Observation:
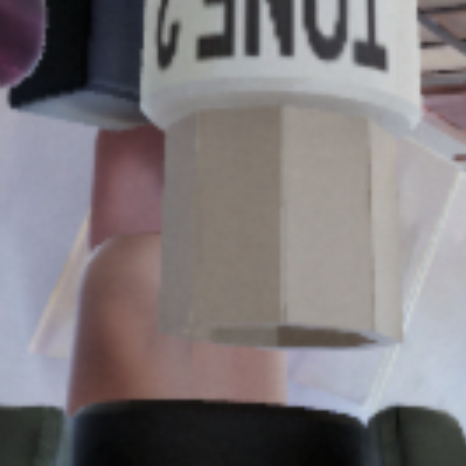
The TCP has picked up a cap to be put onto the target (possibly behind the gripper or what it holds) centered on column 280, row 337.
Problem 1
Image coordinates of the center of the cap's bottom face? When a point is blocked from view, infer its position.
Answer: (220, 415)
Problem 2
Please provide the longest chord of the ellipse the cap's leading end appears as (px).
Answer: 302 px
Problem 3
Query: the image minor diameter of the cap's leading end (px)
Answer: 31 px
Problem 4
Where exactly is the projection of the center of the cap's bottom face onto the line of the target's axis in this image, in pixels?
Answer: (279, 411)
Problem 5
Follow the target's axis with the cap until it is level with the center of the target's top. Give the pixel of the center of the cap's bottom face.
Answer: (221, 346)
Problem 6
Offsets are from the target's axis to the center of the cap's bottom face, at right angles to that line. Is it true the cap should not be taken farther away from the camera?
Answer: Yes
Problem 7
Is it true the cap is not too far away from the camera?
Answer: No
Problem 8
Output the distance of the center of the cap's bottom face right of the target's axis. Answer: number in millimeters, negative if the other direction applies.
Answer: -4
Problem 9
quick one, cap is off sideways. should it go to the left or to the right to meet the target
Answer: to the right
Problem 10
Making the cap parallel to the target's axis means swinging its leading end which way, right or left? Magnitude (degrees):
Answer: right, 0.8°
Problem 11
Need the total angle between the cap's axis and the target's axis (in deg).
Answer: 1.9°
